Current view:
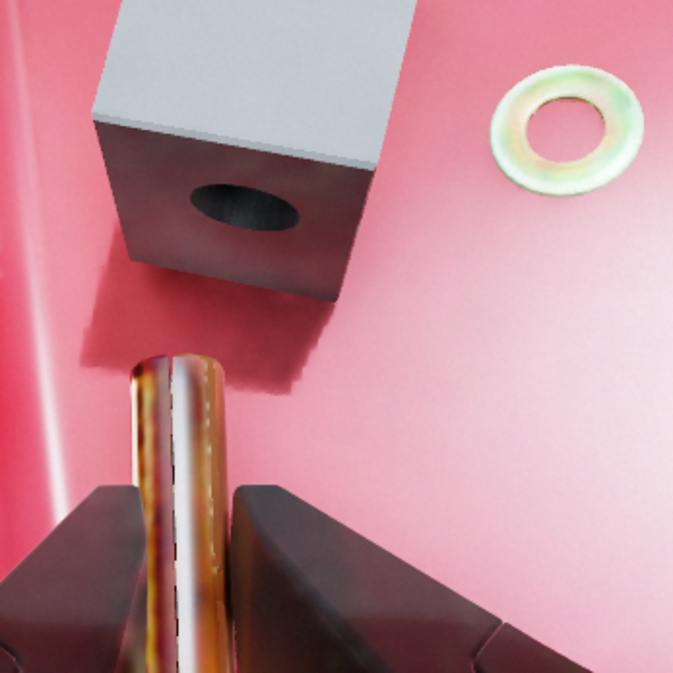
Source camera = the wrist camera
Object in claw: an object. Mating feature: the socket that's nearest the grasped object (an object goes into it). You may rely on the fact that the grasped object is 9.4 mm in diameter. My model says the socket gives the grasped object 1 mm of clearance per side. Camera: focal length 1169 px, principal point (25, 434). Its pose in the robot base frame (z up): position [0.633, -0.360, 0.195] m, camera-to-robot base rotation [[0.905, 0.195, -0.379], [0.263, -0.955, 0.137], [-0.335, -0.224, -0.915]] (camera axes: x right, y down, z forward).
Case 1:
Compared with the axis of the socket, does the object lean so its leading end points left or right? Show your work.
Leading end at (176, 369)
30 mm back along its center line: (184, 671)
If it were straight, that would be at (100, 661)
The difference has a component of 82.7 px right
At about 10.63 px/mm, that's 82.7 / 10.63 = 7.8 mm
Its rear end leans asin(7.8 / 30) = 15° that way, so its leading end points left
So: Left
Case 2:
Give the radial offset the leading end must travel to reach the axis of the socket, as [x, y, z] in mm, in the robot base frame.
[2.6, 0.0, -0.4]
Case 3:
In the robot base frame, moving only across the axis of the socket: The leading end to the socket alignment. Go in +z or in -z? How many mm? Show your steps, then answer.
Move right ≈ 2.6 mm, along [0.96, 0.00, -0.27]
Move away from the camera ≈ -0.3 mm, along [-0.27, 0.00, -0.96]
z: 2.6 × -0.27 + -0.3 × -0.96 = -0.4 mm
So: -z, 0.4 mm
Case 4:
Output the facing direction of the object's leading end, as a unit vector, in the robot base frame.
[-0.29, 0.96, -0.07]
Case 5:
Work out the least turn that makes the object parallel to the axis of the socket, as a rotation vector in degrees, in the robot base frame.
[4, 0, -17]
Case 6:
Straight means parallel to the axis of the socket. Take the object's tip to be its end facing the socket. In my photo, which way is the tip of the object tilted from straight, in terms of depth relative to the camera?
Away from the camera
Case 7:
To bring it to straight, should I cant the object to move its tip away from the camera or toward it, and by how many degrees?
Tip toward the camera, 8°
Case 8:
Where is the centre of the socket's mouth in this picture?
(244, 208)
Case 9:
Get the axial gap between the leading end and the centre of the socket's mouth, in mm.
17.9 mm
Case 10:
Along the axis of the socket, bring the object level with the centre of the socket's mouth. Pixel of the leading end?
(219, 204)
